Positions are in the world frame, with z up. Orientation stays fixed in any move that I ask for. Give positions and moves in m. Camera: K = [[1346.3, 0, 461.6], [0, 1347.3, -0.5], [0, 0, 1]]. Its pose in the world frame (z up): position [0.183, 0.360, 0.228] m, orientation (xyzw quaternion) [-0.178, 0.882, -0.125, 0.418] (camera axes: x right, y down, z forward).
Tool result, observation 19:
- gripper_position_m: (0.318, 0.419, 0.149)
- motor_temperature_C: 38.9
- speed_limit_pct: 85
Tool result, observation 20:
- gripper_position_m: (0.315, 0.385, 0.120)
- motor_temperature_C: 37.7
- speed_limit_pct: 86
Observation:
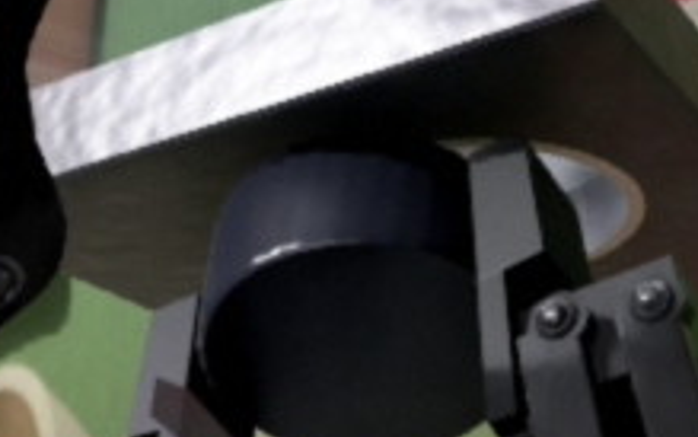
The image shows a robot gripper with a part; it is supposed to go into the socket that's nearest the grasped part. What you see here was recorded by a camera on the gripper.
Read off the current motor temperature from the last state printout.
37.7 C
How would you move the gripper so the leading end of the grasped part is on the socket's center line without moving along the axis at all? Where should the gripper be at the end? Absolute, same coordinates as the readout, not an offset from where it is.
(0.314, 0.384, 0.103)
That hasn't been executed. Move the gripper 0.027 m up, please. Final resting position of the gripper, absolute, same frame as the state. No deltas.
(0.315, 0.385, 0.147)
